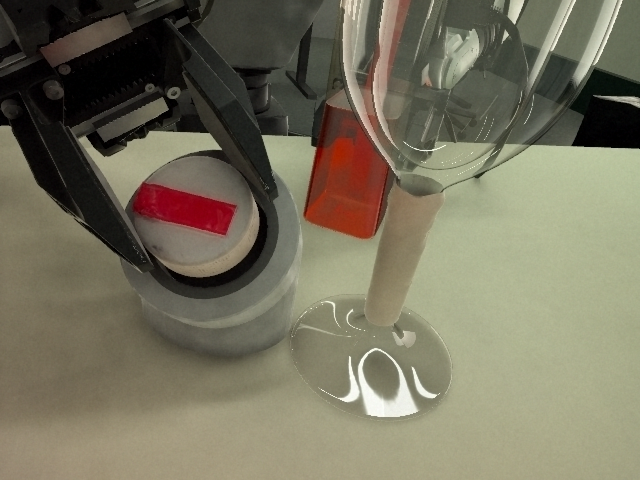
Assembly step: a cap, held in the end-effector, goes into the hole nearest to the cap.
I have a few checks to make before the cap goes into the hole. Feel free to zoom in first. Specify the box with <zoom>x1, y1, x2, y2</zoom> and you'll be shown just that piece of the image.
<zoom>110, 120, 310, 320</zoom>
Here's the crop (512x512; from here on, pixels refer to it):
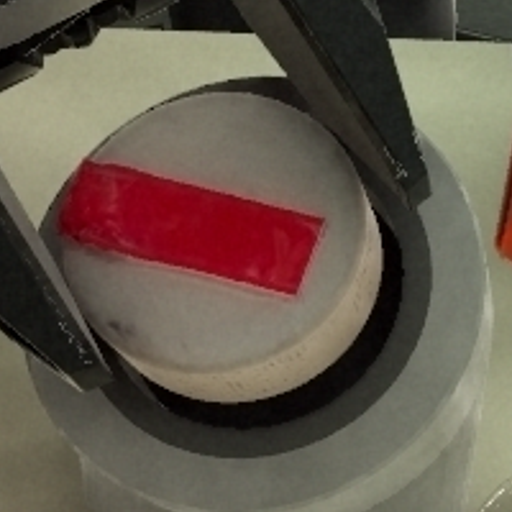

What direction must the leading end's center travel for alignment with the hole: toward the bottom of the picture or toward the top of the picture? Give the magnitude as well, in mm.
down, 1.5 mm

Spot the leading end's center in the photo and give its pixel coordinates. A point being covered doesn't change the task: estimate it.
(240, 264)

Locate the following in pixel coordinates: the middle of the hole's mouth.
(252, 281)

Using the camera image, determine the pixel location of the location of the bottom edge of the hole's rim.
(240, 429)

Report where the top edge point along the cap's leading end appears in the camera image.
(251, 135)

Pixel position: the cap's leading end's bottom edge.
(228, 402)

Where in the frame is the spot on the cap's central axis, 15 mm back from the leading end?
(212, 223)

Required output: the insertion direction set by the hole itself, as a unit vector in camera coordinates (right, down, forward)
[0.02, 0.31, 0.95]

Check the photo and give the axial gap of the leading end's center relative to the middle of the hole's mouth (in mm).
2.7 mm

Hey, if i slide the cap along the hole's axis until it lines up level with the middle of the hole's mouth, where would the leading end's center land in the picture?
(245, 271)

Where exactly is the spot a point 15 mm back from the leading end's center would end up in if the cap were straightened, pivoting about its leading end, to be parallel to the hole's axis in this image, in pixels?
(209, 223)
